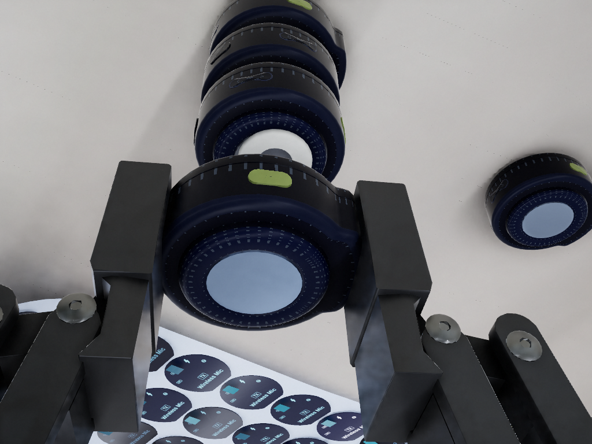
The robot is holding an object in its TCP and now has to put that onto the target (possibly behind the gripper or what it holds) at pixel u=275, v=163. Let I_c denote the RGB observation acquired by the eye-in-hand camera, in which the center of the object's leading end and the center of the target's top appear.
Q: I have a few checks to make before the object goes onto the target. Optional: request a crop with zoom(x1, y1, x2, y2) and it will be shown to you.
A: zoom(60, 70, 360, 370)
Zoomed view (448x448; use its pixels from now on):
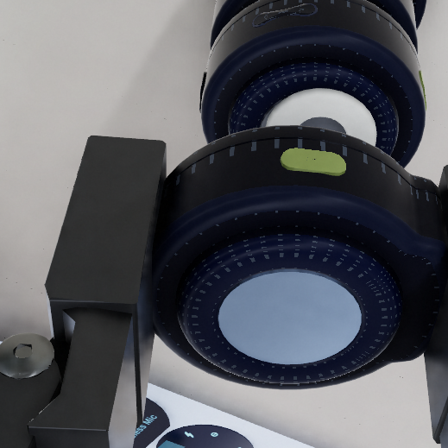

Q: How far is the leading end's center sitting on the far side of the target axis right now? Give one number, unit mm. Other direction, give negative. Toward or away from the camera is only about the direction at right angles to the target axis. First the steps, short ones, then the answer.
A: Leading end at (299, 232), target at (320, 139)
Gap along the axis ≈ 22.8 mm
Pushed straight on, it lands at (303, 100)
Its miss has a component of 38.6 px closer to the camera
Scale that way ≈ 6.33 px/mm
Offset = 38.6 / 6.33 = 6.1 mm
Answer: -6.1

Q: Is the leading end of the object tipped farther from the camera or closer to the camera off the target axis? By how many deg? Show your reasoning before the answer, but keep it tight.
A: If it were straight, the object would be seen about 45° from end-on
It's seen about 45° from end-on
Its tail end leans 45 - 45 = 0°
Answer: 0°

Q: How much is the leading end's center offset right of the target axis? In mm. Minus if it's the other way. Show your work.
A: Leading end at (299, 232), target at (320, 139)
Gap along the axis ≈ 22.8 mm
Pushed straight on, it lands at (303, 100)
Its miss has a component of 18.4 px left
Scale that way ≈ 8.04 px/mm
Offset = 18.4 / 8.04 = 2.3 mm
Answer: -2.3

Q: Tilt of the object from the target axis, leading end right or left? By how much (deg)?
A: 1° left
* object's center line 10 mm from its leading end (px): (299, 304)
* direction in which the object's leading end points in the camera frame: [-0.04, -0.70, 0.71]
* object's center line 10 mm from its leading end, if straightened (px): (298, 304)
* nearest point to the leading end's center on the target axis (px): (320, 271)
